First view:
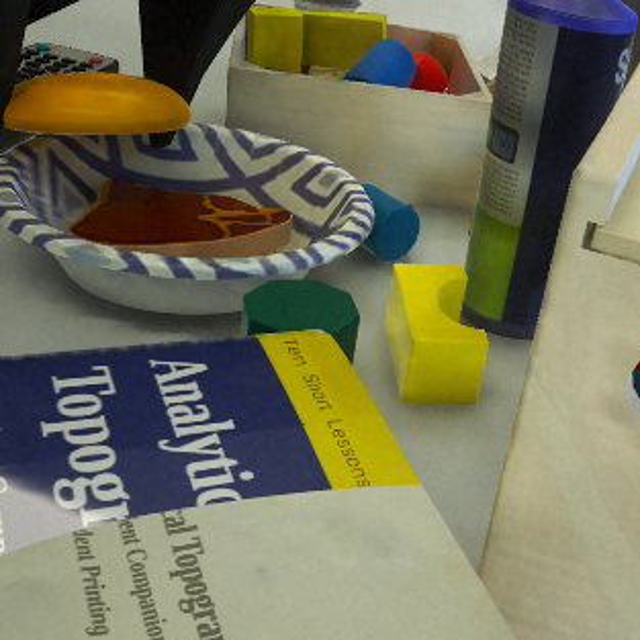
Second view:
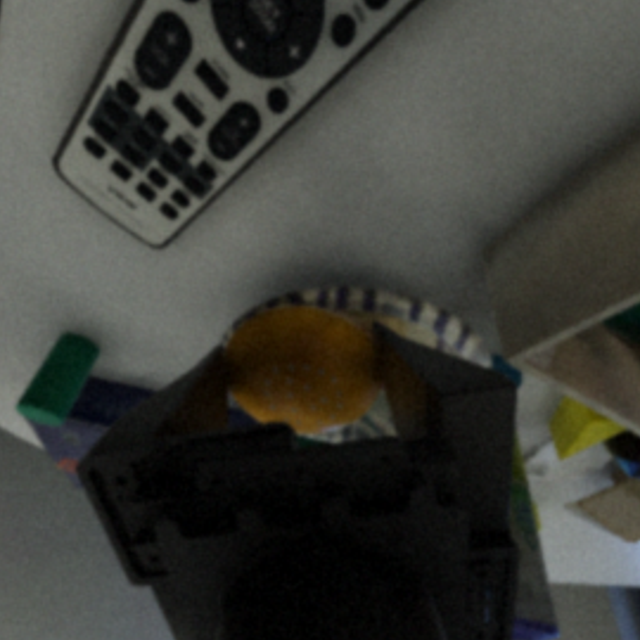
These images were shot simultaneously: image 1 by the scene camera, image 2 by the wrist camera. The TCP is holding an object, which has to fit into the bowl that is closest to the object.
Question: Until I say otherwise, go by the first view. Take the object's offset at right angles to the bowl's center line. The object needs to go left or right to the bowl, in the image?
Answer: Right
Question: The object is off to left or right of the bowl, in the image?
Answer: Left
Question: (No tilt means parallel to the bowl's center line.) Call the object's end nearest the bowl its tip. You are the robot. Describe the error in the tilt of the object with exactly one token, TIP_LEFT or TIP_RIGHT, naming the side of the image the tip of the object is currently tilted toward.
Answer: TIP_RIGHT
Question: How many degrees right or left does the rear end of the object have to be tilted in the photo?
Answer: 4° right.
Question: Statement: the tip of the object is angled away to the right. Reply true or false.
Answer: true
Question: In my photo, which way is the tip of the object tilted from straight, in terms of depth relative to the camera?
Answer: Toward the camera
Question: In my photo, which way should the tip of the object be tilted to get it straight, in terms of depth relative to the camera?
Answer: Away from the camera
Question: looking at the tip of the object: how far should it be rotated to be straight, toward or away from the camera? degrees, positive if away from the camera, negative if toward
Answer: +15°
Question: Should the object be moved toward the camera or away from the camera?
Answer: toward the camera
